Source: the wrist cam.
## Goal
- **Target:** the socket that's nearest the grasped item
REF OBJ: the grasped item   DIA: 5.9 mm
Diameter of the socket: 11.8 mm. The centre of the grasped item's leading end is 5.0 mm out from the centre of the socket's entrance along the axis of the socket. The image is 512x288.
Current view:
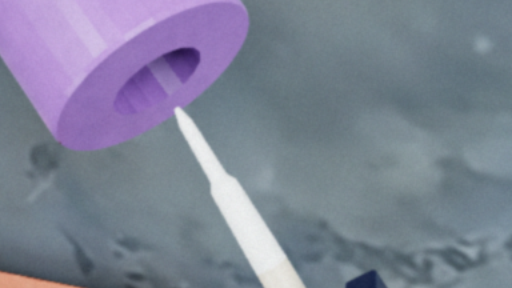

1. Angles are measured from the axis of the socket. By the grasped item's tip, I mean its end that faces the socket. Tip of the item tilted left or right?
Right

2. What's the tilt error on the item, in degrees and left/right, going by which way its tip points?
5° right

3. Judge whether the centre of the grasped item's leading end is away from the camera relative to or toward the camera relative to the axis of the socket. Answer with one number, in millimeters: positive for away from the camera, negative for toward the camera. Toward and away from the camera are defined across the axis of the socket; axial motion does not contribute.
-3

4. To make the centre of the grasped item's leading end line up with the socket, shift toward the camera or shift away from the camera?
away

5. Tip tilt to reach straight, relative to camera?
11° away from the camera.

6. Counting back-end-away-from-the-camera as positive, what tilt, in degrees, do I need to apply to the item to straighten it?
-11 degrees
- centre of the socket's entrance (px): (157, 82)
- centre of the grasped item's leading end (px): (176, 108)
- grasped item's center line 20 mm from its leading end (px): (271, 265)
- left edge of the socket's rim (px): (115, 112)
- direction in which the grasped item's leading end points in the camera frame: [-0.52, -0.86, 0.03]
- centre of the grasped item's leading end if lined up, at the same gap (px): (181, 115)
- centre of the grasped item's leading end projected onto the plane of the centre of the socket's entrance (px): (151, 73)
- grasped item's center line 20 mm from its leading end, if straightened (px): (284, 258)
